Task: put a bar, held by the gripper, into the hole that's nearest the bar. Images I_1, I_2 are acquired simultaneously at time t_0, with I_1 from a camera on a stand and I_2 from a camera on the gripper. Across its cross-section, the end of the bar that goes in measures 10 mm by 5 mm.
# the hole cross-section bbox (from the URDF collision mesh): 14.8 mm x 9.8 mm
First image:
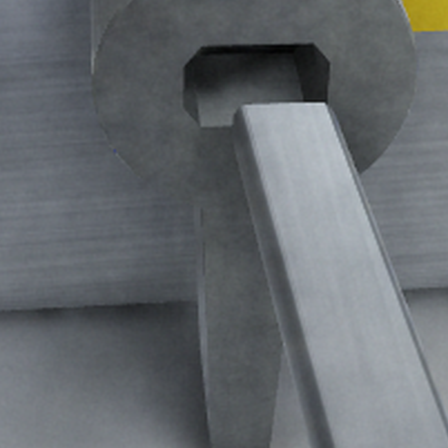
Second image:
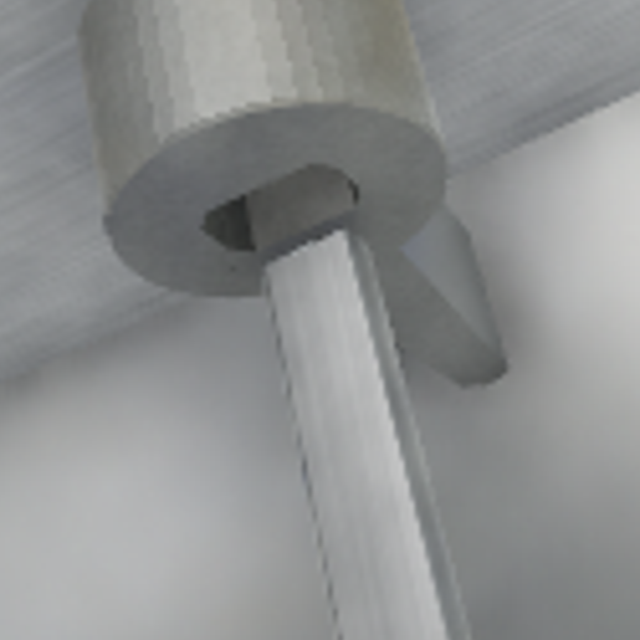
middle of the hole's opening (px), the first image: (256, 85)
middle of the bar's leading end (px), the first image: (281, 119)
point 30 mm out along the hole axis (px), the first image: (293, 282)
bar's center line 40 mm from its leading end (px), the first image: (363, 382)
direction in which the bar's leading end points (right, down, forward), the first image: [-0.09, -0.42, 0.90]
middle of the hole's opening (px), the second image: (281, 209)
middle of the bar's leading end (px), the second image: (312, 252)
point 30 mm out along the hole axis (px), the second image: (347, 503)
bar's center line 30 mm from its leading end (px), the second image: (380, 544)
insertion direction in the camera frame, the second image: [-0.22, -0.85, 0.48]
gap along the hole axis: 5.4 mm
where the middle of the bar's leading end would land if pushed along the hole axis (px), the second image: (301, 203)
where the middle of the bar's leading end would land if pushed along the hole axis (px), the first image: (275, 89)
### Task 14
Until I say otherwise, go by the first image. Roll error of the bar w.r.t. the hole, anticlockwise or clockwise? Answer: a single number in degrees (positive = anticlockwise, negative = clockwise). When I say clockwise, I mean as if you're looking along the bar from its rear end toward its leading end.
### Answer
-1
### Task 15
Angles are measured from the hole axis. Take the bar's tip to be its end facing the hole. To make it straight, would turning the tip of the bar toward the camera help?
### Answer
Yes
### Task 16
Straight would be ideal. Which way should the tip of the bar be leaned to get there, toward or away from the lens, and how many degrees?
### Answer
Toward the lens, 5°
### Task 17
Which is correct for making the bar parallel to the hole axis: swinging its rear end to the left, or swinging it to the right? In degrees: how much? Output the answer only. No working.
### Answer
left, 3°
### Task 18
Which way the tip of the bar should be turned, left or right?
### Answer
It should be turned to the right.
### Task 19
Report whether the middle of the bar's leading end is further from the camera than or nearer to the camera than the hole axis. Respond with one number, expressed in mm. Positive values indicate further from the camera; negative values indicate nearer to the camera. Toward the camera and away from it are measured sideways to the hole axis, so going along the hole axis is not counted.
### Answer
0.9
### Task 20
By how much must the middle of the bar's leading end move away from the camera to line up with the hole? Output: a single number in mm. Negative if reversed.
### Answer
-0.9
